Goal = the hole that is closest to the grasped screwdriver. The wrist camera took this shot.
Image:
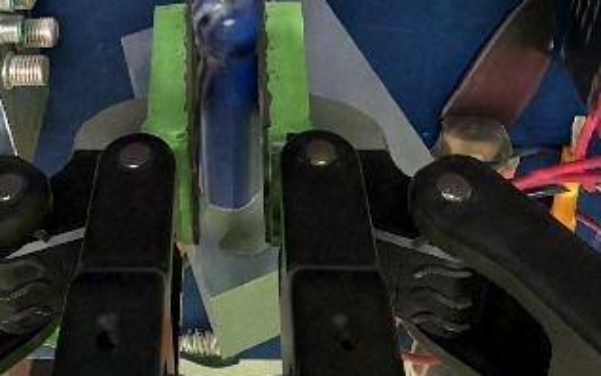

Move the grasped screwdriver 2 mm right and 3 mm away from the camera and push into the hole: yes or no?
No. Swing the grasped screwdriver's back end 5° left, pivoting on its leading end. Then make that move, and guide it straight in.
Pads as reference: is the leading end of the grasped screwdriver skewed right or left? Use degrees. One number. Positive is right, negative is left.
0
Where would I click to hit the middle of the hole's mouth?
(243, 217)
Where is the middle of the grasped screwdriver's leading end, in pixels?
(229, 186)
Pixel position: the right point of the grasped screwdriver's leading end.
(259, 183)
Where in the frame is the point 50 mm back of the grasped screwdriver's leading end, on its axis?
(228, 36)
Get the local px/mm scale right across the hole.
4.0
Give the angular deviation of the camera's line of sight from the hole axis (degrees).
30°
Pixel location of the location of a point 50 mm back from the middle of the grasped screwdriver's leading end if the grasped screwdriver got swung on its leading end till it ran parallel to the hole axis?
(208, 39)
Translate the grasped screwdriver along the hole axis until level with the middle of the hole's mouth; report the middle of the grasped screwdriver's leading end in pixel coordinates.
(236, 228)
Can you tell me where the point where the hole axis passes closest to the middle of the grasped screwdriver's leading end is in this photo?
(237, 174)
